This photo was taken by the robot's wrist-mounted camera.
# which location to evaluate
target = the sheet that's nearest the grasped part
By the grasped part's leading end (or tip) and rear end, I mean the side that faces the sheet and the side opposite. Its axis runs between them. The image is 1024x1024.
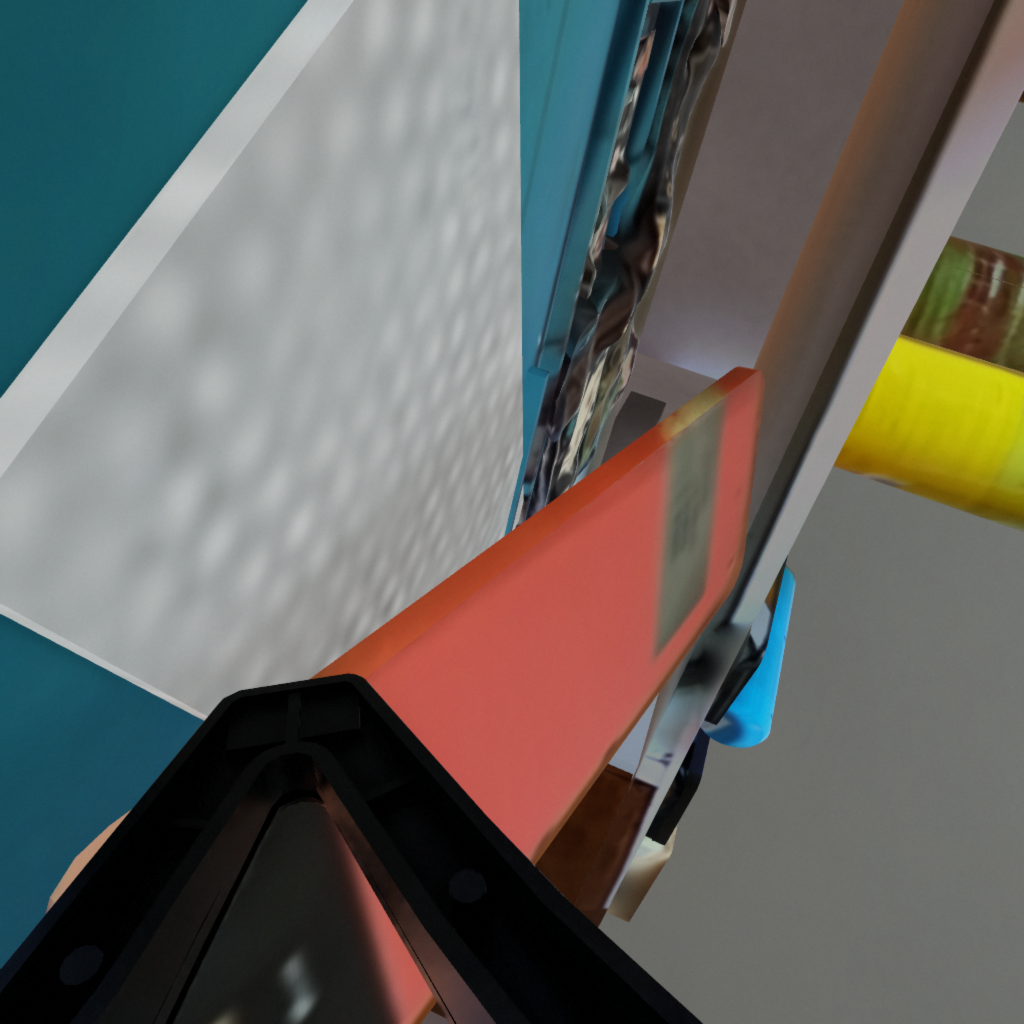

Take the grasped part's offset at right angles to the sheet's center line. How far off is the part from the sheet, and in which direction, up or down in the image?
12 mm down
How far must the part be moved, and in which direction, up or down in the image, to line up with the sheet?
12 mm up
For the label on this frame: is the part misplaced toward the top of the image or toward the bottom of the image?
Bottom
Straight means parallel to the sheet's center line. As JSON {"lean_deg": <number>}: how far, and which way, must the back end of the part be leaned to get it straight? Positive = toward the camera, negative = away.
{"lean_deg": -19.9}
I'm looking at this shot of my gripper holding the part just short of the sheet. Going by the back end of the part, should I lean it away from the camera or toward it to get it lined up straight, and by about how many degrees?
Away from the camera, 19.9°
